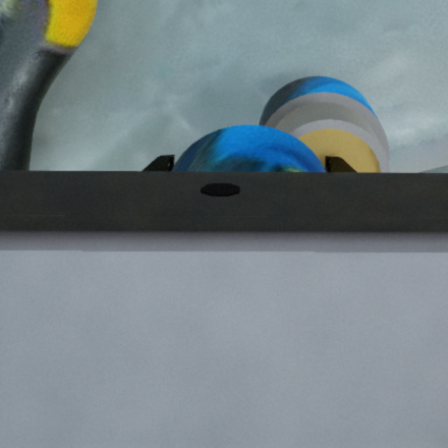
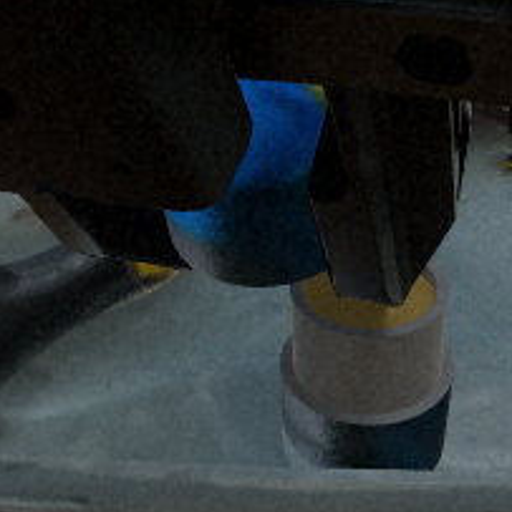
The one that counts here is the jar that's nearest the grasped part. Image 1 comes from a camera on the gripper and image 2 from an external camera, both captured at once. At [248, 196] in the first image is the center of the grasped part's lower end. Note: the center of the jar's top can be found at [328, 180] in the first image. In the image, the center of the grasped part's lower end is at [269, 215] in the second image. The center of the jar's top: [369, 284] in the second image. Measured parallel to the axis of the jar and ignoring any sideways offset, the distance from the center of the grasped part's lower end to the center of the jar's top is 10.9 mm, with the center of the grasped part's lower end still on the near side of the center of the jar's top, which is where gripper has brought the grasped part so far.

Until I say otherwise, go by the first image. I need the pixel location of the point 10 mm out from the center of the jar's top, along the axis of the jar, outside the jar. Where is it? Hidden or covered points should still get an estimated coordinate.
[332, 195]

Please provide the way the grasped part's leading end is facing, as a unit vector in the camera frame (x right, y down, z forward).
[-0.02, -0.37, 0.93]

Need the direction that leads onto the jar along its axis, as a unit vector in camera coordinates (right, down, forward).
[-0.01, -0.17, 0.99]

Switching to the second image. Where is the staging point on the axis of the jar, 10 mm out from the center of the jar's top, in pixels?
[369, 234]

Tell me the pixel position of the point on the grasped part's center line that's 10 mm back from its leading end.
[260, 169]

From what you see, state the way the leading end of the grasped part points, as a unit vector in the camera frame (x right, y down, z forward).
[0.29, 0.58, 0.76]

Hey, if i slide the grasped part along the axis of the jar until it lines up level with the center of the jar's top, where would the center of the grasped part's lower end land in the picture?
[273, 268]

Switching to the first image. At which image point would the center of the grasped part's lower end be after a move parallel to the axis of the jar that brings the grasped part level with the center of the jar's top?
[249, 179]

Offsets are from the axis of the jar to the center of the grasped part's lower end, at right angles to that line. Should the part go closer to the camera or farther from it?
Farther

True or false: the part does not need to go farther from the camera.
False

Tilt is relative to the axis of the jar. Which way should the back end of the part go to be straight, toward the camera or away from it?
Toward the camera, by 12°.

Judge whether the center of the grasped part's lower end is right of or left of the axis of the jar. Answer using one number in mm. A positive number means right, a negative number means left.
-17.0

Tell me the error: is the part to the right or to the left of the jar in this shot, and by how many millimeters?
To the left, 17.0 millimeters

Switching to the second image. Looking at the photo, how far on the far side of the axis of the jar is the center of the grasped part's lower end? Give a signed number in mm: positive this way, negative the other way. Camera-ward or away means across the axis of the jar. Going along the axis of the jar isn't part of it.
5.1

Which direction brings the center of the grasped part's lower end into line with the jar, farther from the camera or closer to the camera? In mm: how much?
5.1 mm closer
